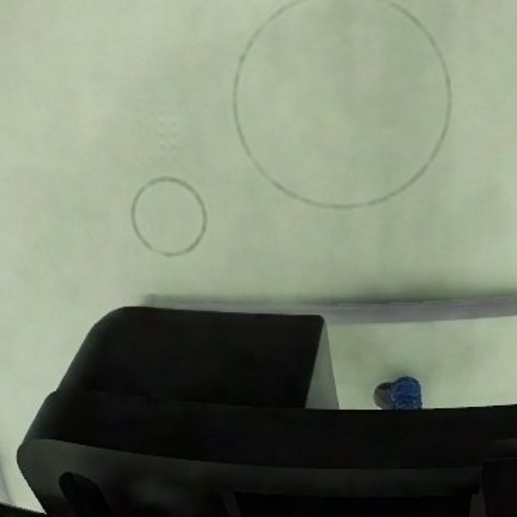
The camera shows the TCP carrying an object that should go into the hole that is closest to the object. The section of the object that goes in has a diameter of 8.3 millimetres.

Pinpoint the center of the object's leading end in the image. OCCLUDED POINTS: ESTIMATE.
(405, 387)
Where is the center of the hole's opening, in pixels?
(388, 396)
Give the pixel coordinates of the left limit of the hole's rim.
(373, 399)
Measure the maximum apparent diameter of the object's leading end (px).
30
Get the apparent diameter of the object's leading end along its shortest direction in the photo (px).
24
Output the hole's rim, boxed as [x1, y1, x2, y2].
[373, 382, 404, 409]
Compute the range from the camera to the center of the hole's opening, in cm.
18.4 cm
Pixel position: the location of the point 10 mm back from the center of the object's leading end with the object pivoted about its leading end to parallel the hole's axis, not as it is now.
(409, 403)
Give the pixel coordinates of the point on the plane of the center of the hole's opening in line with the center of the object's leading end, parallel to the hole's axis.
(405, 385)
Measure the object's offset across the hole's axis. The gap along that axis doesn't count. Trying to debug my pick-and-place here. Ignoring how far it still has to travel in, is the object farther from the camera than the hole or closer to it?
Closer
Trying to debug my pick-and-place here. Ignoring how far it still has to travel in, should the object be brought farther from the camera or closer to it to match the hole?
Farther
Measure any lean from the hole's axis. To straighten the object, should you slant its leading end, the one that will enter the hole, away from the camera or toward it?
away
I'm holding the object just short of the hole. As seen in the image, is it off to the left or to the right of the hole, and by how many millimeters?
To the right, 5 mm
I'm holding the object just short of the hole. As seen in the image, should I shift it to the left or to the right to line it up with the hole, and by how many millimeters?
To the left, 5 mm
